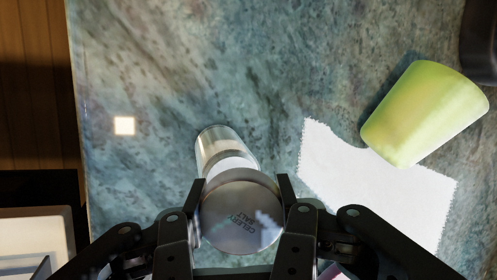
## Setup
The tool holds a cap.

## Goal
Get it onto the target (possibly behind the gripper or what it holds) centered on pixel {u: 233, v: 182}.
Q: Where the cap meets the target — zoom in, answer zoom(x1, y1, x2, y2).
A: zoom(160, 140, 290, 270)
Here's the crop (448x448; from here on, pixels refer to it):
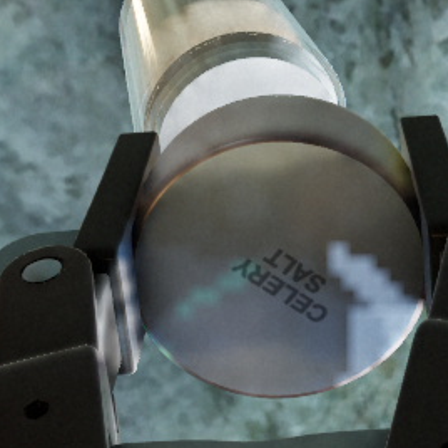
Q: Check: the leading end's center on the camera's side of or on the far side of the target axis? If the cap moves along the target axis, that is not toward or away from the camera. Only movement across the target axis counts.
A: Camera's side
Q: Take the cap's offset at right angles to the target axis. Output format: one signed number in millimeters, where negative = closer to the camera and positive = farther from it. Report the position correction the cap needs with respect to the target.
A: 2.2
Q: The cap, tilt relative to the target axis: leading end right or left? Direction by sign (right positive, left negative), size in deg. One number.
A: 12
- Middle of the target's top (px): (252,147)
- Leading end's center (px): (279,223)
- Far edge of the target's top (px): (286,229)
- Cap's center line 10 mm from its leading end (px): (278,257)
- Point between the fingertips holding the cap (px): (281,164)
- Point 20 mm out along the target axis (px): (273,196)
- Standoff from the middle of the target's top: 3.19 cm
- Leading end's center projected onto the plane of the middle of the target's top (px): (245,140)
